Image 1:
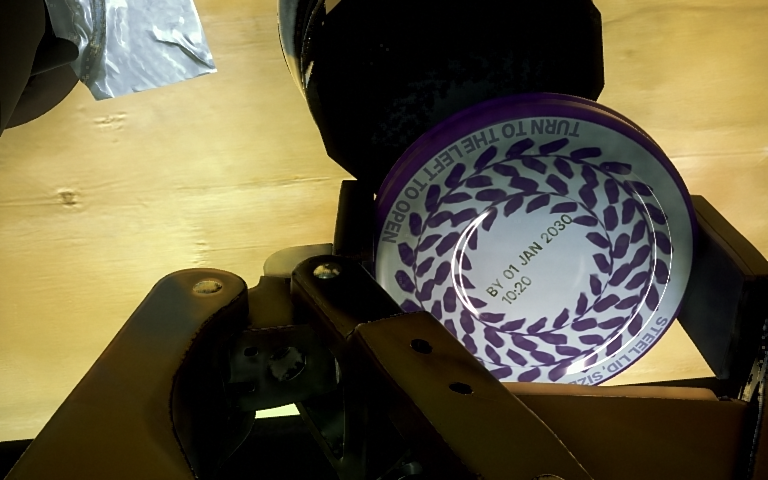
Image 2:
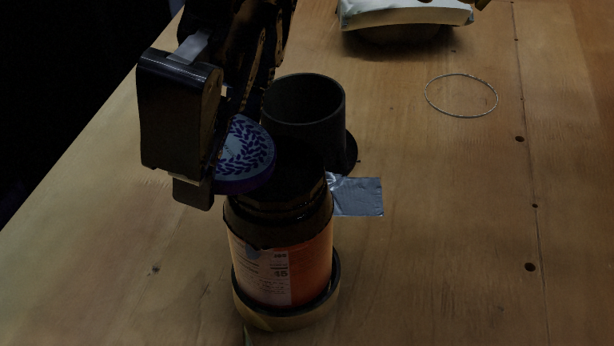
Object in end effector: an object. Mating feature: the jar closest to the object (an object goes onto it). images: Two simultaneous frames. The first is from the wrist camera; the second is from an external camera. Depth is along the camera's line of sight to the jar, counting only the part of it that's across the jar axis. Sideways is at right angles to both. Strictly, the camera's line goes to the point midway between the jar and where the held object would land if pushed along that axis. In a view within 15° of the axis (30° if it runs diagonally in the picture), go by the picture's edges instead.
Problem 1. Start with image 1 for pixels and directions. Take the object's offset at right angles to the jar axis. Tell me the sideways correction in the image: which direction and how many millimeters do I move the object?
Left, 0.7 mm

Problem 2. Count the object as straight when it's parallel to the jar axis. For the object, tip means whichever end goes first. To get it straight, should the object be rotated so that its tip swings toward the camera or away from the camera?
Toward the camera

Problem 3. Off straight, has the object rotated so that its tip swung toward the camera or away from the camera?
Away from the camera

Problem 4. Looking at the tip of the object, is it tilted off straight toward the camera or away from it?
Away

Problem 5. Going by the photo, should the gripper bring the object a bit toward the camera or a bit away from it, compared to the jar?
A bit toward the camera, 32.3 mm.

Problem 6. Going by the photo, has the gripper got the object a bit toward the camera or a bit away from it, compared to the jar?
A bit away from the camera, 32.3 mm.

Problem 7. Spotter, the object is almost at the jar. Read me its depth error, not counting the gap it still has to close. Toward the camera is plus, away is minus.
-32.3 mm
